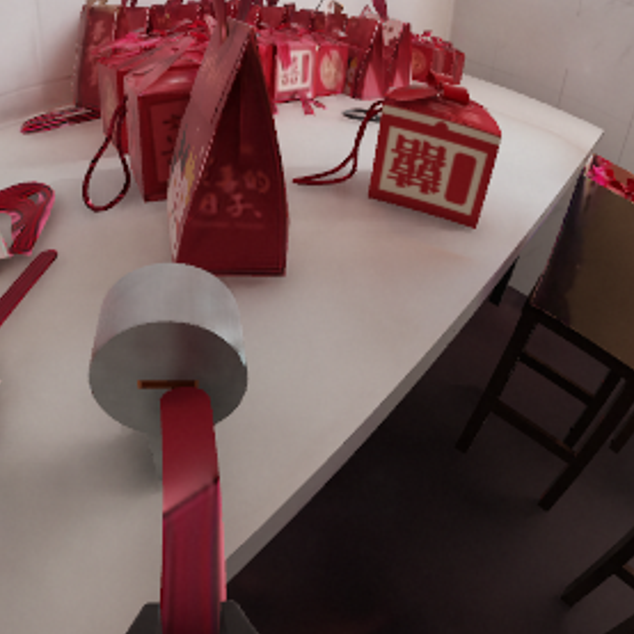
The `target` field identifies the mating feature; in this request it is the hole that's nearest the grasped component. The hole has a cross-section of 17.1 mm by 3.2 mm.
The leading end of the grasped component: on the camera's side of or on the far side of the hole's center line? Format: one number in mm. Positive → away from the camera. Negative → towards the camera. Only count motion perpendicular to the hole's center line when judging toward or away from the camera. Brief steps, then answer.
Leading end at (185, 388), hole at (167, 384)
Gap along the axis ≈ 2.2 mm
Pushed straight in, it lands at (185, 383)
Its miss has a component of 1.2 px towards the camera
Scale that way ≈ 2.32 px/mm
Offset = 1.2 / 2.32 = 0.5 mm
Answer: -0.5

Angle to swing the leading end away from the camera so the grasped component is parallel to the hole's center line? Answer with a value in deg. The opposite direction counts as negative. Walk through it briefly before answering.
If it were straight, the grasped component would be seen about 44° from end-on
It's seen about 45° from end-on
Its back end leans 45 - 44 = 1° away from the camera, so its leading end points towards the camera
Answer: 1
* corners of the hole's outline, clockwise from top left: (140, 381), (195, 380), (195, 387), (140, 388)
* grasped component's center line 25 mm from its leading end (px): (186, 452)
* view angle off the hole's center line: 44 deg
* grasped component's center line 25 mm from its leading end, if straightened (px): (186, 451)
